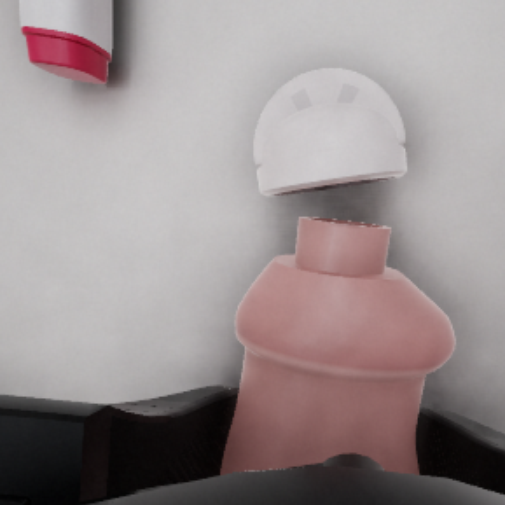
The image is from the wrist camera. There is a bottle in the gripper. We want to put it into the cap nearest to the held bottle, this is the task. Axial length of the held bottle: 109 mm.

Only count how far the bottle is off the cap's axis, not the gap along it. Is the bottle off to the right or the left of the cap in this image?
The right
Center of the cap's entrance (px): x=332, y=186
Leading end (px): x=344, y=222
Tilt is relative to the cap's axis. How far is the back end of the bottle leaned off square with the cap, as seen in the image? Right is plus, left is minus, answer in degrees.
-14°
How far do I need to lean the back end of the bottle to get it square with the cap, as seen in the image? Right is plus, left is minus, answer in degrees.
14°
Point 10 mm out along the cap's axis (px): x=338, y=237
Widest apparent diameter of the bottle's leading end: 93 px
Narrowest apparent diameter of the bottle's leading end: 4 px
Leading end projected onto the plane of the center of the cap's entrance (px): x=340, y=185
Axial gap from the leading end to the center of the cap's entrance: 7.2 mm
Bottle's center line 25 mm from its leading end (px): x=329, y=336
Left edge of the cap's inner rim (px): x=271, y=195
